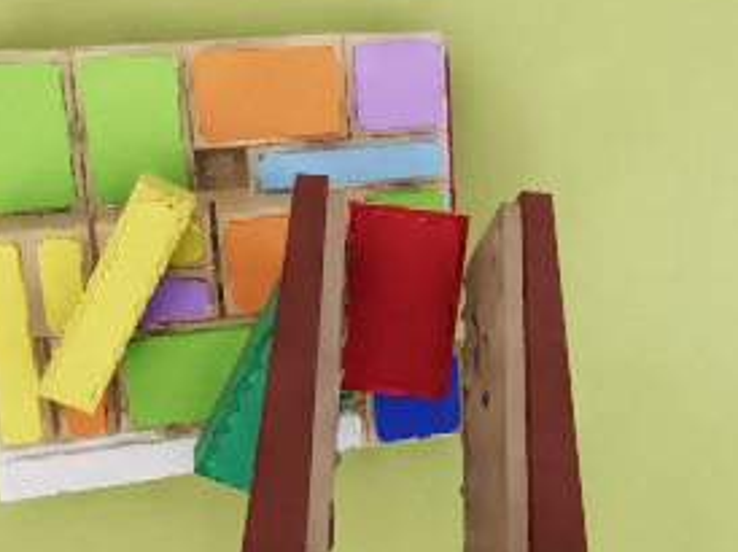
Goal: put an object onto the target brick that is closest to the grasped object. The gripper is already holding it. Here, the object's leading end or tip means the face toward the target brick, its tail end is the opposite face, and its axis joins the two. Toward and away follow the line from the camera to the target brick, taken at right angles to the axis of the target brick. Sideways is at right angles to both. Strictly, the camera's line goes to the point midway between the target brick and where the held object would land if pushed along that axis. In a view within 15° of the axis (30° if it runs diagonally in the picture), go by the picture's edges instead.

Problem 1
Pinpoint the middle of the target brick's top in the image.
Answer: (295, 399)

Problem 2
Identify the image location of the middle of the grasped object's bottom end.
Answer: (391, 292)

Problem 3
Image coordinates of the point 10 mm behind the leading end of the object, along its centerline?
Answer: (397, 302)

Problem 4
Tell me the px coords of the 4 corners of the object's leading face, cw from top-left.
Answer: (343, 198), (459, 212), (437, 383), (322, 372)

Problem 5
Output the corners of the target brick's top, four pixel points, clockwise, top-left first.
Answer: (297, 286), (385, 324), (293, 507), (203, 475)

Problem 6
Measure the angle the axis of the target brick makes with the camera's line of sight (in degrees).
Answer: 22°

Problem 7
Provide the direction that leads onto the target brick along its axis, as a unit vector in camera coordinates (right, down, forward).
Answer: [-0.25, -0.19, 0.95]

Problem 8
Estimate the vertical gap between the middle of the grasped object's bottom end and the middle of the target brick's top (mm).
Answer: 4.7 mm

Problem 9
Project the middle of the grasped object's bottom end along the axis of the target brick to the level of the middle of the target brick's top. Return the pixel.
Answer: (385, 283)

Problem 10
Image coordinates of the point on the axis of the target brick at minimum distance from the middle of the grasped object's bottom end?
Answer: (298, 411)

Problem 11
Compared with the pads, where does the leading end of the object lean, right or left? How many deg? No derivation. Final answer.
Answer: Right, 1°

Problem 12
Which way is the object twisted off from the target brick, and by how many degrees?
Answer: Counterclockwise, 19°

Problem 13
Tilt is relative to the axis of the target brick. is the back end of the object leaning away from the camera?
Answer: no

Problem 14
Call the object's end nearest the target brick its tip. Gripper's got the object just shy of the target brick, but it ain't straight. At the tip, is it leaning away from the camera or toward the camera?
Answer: Away

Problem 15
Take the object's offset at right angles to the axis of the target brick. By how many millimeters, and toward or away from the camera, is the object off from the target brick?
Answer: 10.1 mm toward the camera.

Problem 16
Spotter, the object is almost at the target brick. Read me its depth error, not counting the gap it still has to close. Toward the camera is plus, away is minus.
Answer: +10.1 mm

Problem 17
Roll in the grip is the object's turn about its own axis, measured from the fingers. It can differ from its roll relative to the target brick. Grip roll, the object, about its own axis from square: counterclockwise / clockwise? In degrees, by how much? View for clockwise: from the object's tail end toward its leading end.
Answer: Clockwise, 2°
